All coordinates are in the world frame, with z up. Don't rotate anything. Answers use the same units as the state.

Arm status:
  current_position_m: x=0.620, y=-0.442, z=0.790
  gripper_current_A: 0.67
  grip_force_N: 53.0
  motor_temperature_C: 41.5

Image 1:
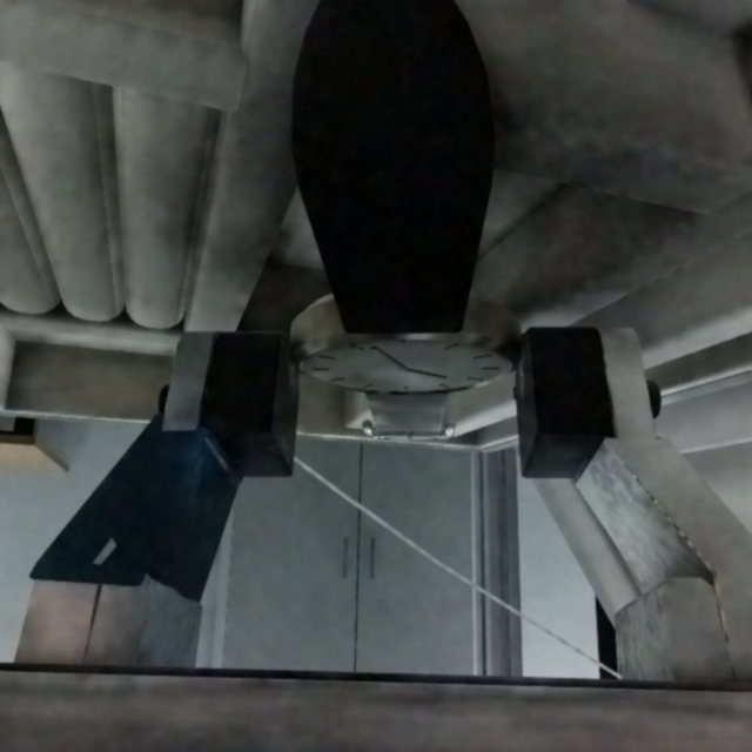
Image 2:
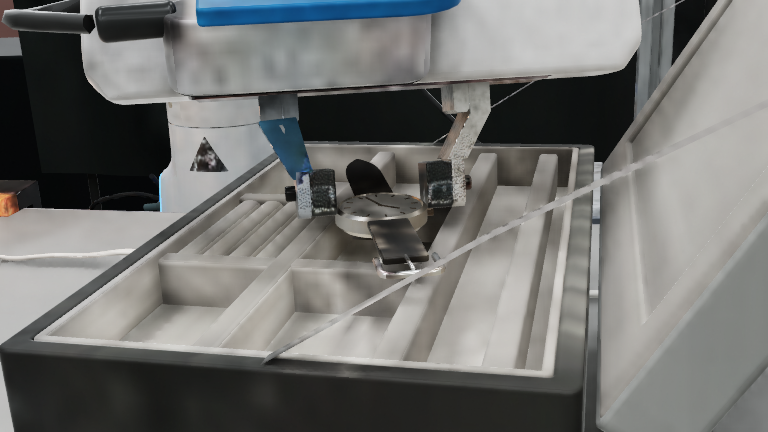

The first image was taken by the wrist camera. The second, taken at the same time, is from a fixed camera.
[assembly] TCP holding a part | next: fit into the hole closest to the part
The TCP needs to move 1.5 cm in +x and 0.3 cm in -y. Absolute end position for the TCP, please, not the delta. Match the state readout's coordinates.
x=0.635, y=-0.445, z=0.790
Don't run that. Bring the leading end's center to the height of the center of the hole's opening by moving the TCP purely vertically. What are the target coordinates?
x=0.620, y=-0.442, z=0.787
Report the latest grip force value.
53.0 N
